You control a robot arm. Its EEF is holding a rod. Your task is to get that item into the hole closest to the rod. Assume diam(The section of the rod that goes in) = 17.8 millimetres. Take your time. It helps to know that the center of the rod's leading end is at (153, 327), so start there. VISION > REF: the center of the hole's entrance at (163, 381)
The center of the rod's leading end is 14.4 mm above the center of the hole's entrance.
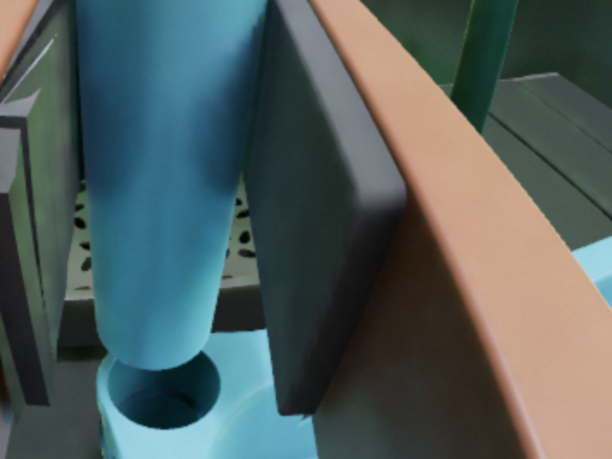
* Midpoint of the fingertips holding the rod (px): (169, 73)
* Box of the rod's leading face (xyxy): [96, 285, 209, 373]
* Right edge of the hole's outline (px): (220, 383)
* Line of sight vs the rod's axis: 36°
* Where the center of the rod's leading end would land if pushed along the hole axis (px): (150, 377)

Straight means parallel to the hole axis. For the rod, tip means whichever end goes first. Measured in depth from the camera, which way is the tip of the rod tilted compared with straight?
Away from the camera

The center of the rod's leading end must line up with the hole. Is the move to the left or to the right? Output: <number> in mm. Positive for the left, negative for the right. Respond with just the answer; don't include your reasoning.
-2.3

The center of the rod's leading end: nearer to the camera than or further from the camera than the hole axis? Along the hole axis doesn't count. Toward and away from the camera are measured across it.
Further
